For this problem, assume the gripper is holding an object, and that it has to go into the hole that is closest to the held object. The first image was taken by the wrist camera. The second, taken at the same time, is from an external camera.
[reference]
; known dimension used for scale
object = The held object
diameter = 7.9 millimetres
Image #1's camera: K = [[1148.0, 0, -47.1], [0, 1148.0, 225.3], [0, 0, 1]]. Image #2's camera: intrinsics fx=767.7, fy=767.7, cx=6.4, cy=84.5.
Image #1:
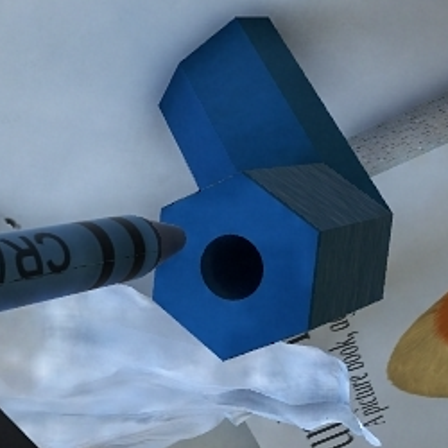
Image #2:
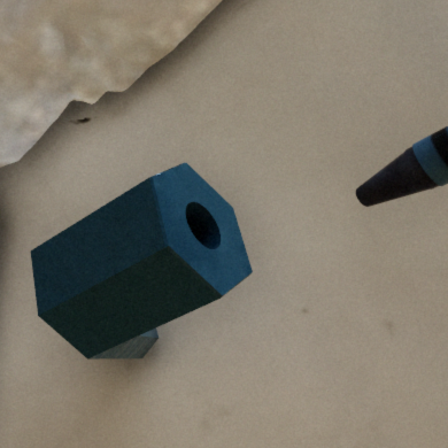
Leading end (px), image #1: (175, 238)
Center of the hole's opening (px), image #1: (231, 267)
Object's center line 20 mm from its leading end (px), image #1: (97, 253)
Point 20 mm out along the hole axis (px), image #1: (173, 282)
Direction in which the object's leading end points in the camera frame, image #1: [0.60, -0.08, 0.79]
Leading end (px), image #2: (360, 198)
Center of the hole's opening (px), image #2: (203, 225)
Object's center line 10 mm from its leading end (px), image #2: (414, 171)
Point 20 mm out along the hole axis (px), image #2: (287, 179)
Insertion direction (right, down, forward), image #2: [-0.62, 0.52, 0.59]
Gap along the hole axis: 29 mm
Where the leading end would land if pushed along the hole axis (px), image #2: (227, 263)
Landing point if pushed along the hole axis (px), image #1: (261, 221)
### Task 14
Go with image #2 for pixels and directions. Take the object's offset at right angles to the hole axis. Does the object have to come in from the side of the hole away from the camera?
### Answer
Yes
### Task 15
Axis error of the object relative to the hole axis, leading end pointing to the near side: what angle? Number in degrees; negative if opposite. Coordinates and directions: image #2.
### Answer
1
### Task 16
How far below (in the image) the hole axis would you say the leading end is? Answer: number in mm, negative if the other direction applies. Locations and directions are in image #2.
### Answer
8
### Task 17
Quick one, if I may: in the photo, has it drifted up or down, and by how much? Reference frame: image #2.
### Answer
Down, 8 mm
